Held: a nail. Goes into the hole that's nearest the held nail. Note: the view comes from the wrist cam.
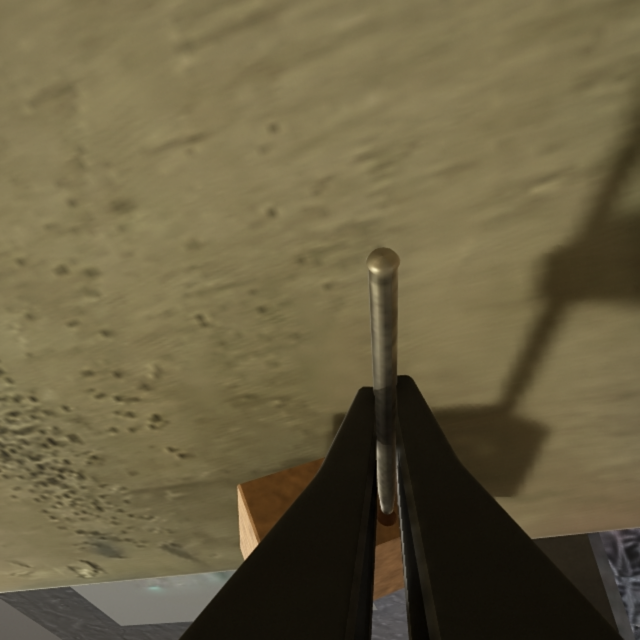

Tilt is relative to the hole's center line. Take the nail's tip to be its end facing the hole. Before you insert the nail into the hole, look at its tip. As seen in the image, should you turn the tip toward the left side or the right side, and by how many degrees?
The left side, 6 degrees
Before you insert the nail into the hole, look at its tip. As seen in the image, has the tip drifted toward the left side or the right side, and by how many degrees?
The right side, 6 degrees
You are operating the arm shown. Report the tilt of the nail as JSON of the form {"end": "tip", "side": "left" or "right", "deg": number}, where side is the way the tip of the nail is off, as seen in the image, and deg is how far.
{"end": "tip", "side": "right", "deg": 6}
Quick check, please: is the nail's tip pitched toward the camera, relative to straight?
No
